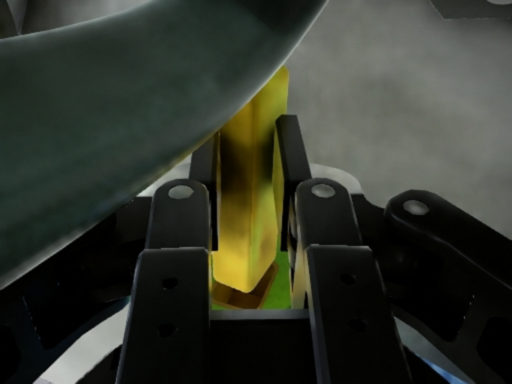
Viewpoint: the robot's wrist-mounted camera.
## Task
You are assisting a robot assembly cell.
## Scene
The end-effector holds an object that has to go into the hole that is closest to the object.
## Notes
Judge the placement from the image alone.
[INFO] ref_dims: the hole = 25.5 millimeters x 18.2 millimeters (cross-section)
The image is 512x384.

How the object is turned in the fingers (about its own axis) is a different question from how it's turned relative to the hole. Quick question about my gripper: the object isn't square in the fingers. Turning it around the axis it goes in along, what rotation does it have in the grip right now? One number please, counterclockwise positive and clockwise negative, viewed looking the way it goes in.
-28.8°

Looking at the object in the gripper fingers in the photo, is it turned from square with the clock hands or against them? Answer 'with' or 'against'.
with

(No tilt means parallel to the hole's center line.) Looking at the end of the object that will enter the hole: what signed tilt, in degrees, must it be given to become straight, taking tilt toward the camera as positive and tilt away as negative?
-1.9°

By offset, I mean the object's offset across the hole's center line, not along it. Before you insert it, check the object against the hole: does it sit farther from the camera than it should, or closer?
Closer

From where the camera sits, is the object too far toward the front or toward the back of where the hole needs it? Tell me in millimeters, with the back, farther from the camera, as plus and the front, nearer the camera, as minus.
-3.0 mm

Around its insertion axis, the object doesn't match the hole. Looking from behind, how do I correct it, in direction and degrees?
Counter-clockwise by 7.5°

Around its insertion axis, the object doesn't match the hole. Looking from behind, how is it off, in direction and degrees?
Clockwise by 7.5°

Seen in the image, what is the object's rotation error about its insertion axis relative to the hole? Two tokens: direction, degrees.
clockwise 7.5
